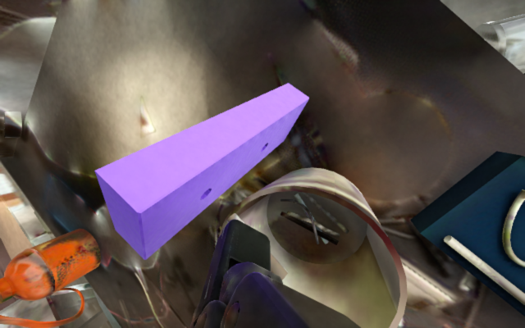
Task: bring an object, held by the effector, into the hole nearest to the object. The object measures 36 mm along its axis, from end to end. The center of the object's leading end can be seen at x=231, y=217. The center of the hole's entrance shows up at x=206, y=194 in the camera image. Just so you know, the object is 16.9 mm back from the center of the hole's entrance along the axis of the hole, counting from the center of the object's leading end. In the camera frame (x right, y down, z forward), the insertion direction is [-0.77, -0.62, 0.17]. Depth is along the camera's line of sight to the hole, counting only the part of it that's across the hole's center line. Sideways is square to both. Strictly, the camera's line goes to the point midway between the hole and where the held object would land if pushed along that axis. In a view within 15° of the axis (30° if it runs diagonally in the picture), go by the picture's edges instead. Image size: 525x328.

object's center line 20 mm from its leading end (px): x=258, y=248
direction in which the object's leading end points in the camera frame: [-0.69, -0.67, 0.29]
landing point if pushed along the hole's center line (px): x=206, y=195
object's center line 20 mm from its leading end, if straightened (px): x=262, y=244
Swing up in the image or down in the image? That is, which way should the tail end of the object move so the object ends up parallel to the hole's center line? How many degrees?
6.8 deg up
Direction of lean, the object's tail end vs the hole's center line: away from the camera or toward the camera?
toward
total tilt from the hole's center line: 8.6 deg
